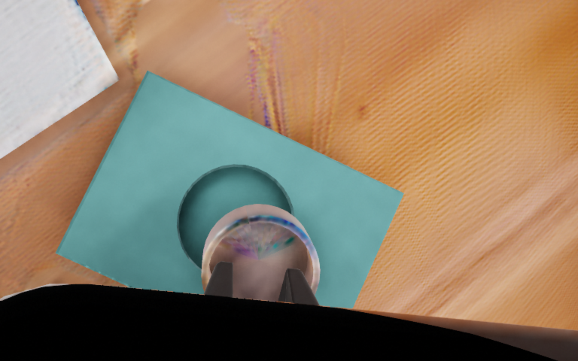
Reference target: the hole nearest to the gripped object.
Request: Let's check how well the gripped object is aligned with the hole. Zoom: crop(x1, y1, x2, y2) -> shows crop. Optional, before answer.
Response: crop(150, 11, 500, 361)
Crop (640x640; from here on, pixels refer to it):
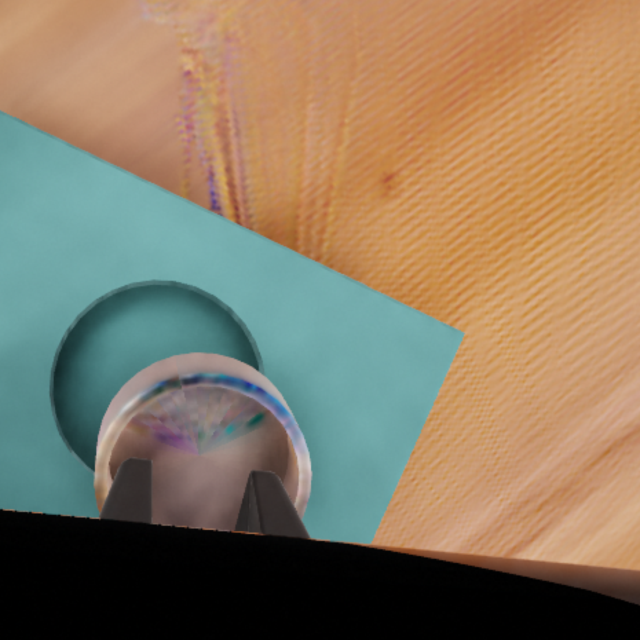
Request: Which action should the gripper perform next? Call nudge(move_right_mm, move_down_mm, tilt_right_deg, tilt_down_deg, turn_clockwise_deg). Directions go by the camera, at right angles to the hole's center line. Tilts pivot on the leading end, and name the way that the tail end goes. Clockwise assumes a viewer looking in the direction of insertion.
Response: nudge(-5.0, -8.7, 0, -14, 0)
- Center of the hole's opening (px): [158, 387]
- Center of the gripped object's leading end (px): [198, 451]
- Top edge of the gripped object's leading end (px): [200, 352]
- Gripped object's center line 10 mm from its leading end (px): [202, 473]
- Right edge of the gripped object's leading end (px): [298, 450]
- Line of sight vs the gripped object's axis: 17 degrees
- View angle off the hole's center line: 1 degree
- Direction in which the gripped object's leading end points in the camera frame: [-0.10, -0.17, 0.98]
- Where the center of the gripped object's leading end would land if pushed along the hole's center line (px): [192, 446]
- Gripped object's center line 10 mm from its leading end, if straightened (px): [202, 454]
